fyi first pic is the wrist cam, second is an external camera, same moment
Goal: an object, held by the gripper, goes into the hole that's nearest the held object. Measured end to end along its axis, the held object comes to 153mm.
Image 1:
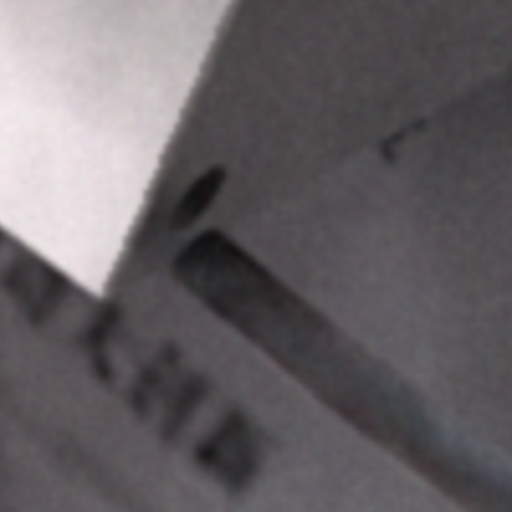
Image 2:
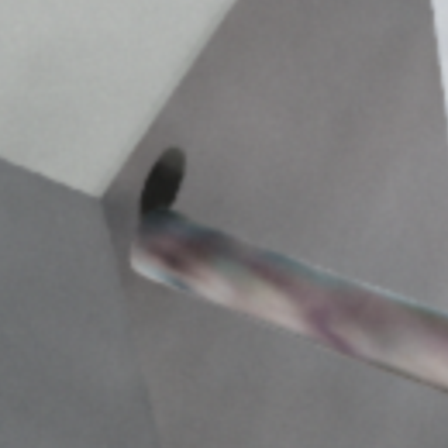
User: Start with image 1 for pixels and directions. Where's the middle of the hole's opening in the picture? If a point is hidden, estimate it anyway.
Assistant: (198, 198)

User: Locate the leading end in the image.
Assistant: (193, 252)

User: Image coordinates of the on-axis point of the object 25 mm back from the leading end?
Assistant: (464, 465)

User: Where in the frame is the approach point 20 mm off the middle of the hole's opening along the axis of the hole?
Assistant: (425, 363)

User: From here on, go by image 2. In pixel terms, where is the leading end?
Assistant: (148, 239)

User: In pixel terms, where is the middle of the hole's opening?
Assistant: (162, 186)

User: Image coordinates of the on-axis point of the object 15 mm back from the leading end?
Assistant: (343, 311)

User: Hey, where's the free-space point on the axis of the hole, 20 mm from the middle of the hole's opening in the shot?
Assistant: (423, 293)

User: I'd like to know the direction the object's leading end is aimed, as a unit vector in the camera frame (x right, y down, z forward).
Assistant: [-0.87, -0.34, 0.34]

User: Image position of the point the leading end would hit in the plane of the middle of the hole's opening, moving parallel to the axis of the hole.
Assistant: (131, 232)

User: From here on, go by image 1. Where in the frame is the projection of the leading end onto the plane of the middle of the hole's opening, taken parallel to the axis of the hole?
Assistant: (178, 241)

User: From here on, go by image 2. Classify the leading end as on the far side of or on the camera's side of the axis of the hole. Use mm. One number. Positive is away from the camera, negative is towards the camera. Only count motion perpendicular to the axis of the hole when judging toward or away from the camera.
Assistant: -1.9

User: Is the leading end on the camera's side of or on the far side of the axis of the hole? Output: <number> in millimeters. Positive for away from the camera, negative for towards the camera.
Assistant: -1.9

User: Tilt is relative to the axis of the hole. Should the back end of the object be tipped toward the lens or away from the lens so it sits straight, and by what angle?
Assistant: Away from the lens, 2.9°

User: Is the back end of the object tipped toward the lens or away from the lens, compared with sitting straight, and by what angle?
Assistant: Toward the lens, 2.9°

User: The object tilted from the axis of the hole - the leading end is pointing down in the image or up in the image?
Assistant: Down

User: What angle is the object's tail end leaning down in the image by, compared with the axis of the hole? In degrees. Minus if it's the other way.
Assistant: -1.9

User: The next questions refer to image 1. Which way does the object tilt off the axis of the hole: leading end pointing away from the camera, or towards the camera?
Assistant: Away
